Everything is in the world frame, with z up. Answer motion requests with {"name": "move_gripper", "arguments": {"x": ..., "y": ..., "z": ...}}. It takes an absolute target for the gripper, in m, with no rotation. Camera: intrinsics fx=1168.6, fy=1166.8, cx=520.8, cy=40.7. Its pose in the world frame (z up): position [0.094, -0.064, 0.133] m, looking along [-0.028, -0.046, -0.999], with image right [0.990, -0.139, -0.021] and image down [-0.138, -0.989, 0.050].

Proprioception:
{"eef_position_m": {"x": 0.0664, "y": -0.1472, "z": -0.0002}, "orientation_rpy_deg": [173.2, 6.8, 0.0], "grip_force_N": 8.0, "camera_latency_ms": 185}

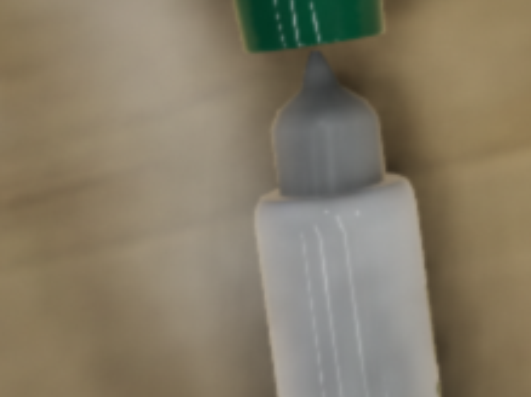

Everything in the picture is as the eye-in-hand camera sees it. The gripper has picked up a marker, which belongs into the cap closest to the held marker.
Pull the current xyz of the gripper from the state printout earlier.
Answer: {"x": 0.0664, "y": -0.1472, "z": -0.0002}
